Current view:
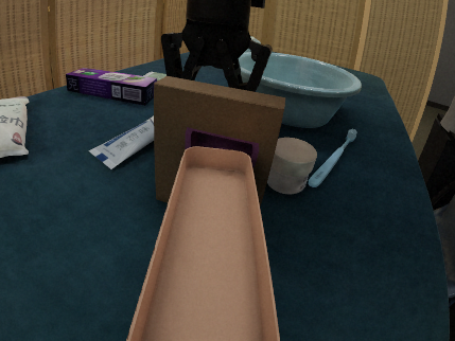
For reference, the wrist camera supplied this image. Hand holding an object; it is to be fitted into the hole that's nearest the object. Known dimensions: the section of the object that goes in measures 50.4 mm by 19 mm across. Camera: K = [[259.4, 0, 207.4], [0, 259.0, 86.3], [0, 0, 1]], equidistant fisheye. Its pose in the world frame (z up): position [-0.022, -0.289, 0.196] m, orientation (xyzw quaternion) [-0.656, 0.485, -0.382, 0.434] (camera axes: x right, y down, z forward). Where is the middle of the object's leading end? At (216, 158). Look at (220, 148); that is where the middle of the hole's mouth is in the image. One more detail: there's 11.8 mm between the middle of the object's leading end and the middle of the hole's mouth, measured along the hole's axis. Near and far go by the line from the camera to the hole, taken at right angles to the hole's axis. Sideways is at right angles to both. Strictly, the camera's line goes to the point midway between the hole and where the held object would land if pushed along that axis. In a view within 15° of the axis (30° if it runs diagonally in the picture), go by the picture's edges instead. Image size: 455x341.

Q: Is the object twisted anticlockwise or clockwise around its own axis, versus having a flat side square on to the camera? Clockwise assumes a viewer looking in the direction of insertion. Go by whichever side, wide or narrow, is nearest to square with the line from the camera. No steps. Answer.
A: clockwise

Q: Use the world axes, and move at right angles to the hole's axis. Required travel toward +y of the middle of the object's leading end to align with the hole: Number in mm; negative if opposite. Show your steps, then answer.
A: Move to the right ≈ -1.4 mm, along [-0.08, -0.95, -0.31]
Move away from the viewer ≈ -1.8 mm, along [0.02, 0.31, -0.95]
y: -1.4 × -0.95 + -1.8 × 0.31 = 0.8 mm
So: 0.8

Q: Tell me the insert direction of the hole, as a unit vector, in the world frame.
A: [1.00, -0.08, 0.00]

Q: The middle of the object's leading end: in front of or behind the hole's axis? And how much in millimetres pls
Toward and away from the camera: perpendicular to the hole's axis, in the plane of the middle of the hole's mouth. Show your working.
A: Leading end at (216, 158), hole at (220, 148)
Gap along the axis ≈ 11.8 mm
Pushed straight in, it lands at (220, 150)
Its miss has a component of 1.9 px away from the viewer
Scale that way ≈ 1.02 px/mm
Offset = 1.9 / 1.02 = 1.9 mm
So: 1.9 mm behind

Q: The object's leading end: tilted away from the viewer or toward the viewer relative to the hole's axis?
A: away

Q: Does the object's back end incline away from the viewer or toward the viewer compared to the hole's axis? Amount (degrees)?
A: 10° toward

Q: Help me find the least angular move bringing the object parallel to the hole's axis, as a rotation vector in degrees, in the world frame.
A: [0, -6, -14]

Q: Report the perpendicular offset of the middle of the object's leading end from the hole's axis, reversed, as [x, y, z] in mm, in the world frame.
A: [0.1, 0.8, 2.2]

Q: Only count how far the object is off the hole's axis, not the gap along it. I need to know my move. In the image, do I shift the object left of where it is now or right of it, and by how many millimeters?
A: Left of it, 1.4 mm

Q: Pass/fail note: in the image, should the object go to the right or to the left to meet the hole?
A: To the left

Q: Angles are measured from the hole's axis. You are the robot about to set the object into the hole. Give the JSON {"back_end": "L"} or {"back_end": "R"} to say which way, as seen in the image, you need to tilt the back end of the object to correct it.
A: {"back_end": "L"}

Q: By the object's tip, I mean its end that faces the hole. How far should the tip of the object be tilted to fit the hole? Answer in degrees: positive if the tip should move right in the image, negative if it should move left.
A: +12°

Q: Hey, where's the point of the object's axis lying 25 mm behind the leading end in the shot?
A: (215, 175)

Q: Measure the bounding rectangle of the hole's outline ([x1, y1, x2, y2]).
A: [189, 130, 253, 165]

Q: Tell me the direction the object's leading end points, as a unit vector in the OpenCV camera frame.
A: [0.06, -0.23, 0.97]

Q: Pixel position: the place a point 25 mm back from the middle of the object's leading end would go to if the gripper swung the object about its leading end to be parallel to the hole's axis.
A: (206, 177)
